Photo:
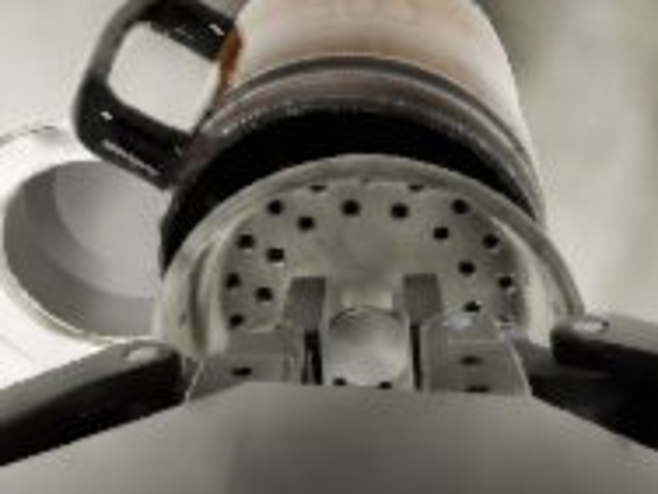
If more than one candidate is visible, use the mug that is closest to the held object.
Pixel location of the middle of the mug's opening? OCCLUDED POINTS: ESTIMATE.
(351, 280)

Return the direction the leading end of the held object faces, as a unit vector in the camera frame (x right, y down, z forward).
[0.05, -0.40, 0.92]

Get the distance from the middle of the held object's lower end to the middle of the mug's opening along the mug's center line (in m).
0.007

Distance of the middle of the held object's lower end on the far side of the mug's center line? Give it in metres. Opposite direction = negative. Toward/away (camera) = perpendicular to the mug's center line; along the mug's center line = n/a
0.000

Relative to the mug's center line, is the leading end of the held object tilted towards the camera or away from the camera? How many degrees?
5 degrees away

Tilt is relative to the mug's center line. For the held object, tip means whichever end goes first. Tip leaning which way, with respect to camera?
Away from the camera.
